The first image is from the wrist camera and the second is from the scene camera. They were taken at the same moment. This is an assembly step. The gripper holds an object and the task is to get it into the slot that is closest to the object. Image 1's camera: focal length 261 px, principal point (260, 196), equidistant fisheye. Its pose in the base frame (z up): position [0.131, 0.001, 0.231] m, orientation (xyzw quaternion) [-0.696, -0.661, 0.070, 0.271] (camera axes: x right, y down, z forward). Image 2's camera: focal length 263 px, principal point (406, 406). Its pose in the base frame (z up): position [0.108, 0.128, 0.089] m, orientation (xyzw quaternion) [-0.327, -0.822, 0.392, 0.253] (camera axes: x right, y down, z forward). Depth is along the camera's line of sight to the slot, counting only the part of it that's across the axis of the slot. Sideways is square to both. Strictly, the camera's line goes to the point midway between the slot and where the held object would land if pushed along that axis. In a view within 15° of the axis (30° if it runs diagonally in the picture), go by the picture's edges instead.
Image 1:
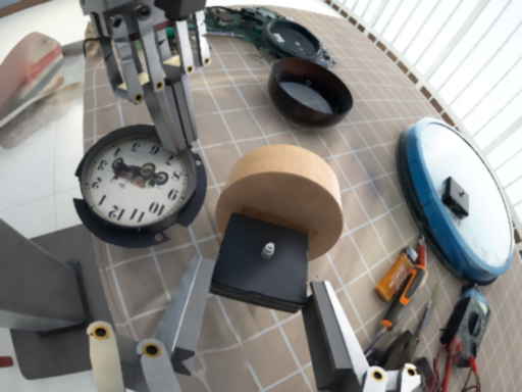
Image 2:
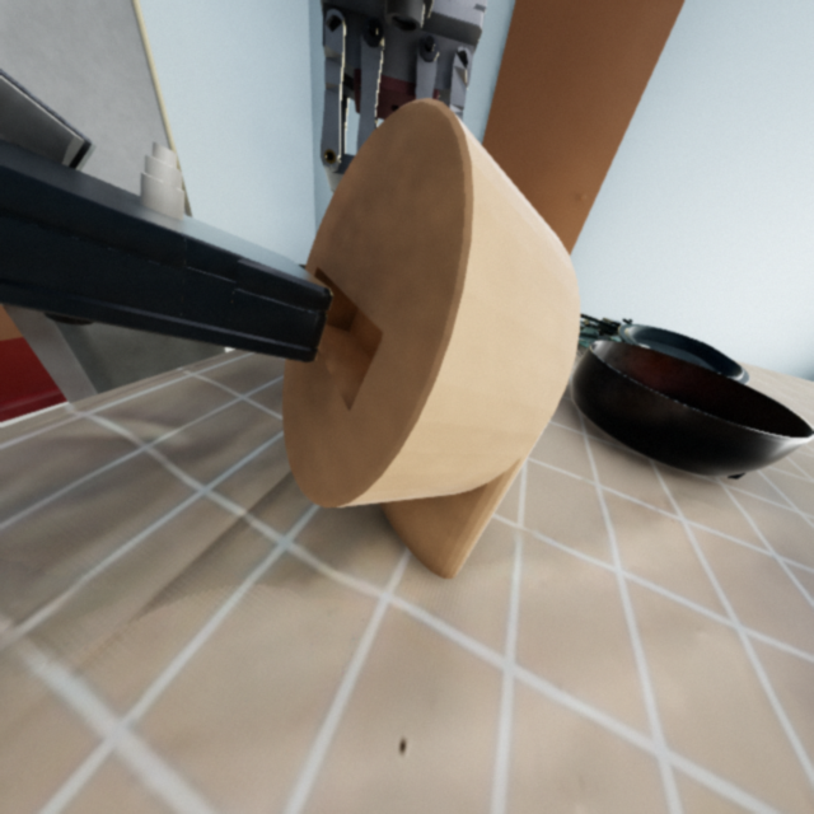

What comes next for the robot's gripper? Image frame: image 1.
Twist the object 4° clockwise, as seen from its rear end. Move the object 6.8 mm right and 3.4 mm away from the camera. Then push it straight in.
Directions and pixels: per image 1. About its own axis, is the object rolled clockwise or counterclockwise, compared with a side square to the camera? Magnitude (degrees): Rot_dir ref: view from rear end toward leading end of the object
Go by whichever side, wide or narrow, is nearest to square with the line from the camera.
Clockwise, 10°
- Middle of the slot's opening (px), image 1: (278, 226)
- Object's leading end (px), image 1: (268, 228)
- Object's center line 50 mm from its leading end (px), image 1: (257, 291)
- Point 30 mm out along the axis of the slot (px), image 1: (273, 259)
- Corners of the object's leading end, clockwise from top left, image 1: (232, 210), (308, 232), (300, 245), (228, 224)
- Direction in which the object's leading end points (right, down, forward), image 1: [0.14, -0.65, 0.75]
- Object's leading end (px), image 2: (300, 299)
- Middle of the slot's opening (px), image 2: (329, 322)
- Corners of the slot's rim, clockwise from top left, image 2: (317, 265), (383, 333), (349, 412), (302, 316)
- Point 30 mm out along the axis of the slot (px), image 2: (186, 274)
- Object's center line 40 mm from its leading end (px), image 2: (70, 222)
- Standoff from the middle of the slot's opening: 6.9 mm
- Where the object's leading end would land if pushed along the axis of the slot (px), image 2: (325, 308)
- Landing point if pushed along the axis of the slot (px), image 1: (269, 221)
